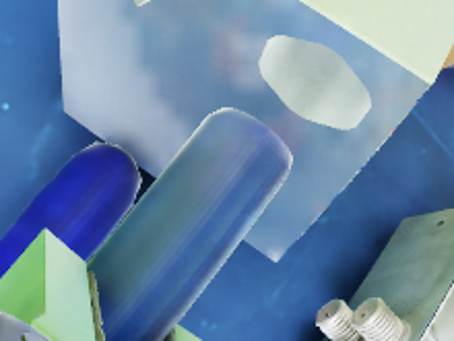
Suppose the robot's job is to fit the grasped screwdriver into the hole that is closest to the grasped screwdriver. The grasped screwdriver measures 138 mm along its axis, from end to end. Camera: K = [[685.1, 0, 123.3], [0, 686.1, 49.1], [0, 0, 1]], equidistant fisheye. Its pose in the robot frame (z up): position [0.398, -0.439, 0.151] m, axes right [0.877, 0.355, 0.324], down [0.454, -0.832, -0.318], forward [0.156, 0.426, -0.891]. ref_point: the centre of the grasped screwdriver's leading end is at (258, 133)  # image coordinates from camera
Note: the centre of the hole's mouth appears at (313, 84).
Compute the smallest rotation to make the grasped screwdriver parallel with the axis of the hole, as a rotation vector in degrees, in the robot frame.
[-7, 2, -2]

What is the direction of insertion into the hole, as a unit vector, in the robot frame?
[0.31, 0.95, 0.00]

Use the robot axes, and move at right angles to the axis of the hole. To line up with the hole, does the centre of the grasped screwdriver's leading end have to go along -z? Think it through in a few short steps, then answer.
Move right ≈ 2.5 mm, along [0.91, -0.30, 0.29]
Move to the far side ≈ -4.7 mm, along [0.27, -0.09, -0.96]
z: 2.5 × 0.29 + -4.7 × -0.96 = 5.2 mm
Final answer: No

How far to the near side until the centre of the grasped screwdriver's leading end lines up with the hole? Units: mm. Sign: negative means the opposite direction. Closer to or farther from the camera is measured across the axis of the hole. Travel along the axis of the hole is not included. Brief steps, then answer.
Leading end at (258, 133), hole at (313, 84)
Gap along the axis ≈ 9.9 mm
Pushed straight in, it lands at (290, 89)
Its miss has a component of 17.0 px to the far side
Scale that way ≈ 3.59 px/mm
Offset = 17.0 / 3.59 = 4.7 mm
Final answer: 4.7

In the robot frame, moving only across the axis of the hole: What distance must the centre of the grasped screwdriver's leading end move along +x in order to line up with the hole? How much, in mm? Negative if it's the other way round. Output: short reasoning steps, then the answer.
Move right ≈ 2.5 mm, along [0.91, -0.30, 0.29]
Move to the far side ≈ -4.7 mm, along [0.27, -0.09, -0.96]
x: 2.5 × 0.91 + -4.7 × 0.27 = 1.0 mm
Final answer: 1.0

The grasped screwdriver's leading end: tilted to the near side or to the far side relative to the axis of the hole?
Near side
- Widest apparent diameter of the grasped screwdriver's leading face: 90 px
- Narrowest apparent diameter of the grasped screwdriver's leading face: 33 px
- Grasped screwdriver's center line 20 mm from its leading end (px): (178, 237)
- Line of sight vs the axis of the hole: 55 degrees
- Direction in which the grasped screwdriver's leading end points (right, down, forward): [0.63, -0.71, 0.33]
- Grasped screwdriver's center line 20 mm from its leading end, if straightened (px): (182, 234)
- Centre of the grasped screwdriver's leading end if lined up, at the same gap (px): (281, 130)
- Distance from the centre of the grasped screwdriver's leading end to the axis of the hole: 5.4 mm
